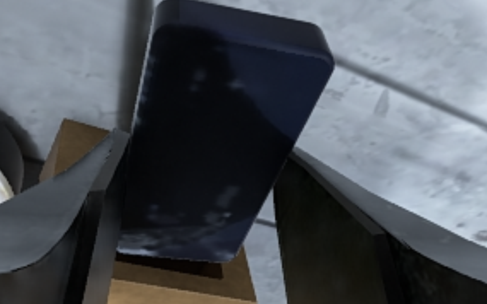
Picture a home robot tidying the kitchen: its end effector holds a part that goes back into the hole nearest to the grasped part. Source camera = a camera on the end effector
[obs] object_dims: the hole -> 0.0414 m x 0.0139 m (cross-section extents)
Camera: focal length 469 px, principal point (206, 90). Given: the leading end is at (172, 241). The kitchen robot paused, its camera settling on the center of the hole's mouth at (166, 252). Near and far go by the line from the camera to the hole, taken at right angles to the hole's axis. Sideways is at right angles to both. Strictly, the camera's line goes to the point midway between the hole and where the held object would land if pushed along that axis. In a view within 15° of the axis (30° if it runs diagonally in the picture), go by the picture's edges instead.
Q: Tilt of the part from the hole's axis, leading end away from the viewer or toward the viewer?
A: away

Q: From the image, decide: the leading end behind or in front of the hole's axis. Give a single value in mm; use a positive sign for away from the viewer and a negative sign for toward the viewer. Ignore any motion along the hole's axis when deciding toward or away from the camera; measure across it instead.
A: 0
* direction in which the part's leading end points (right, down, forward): [-0.24, 0.75, 0.62]
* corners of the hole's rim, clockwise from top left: (107, 223), (217, 246), (224, 280), (106, 259)
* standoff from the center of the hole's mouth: 5 mm
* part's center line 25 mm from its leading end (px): (188, 196)

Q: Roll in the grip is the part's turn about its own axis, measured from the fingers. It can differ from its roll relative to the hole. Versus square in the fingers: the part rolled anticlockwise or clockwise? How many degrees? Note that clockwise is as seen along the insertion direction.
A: anticlockwise, 1 degree
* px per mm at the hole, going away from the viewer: 2.3

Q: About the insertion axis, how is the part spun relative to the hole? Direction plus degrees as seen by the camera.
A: CW 4°
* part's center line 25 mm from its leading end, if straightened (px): (206, 191)
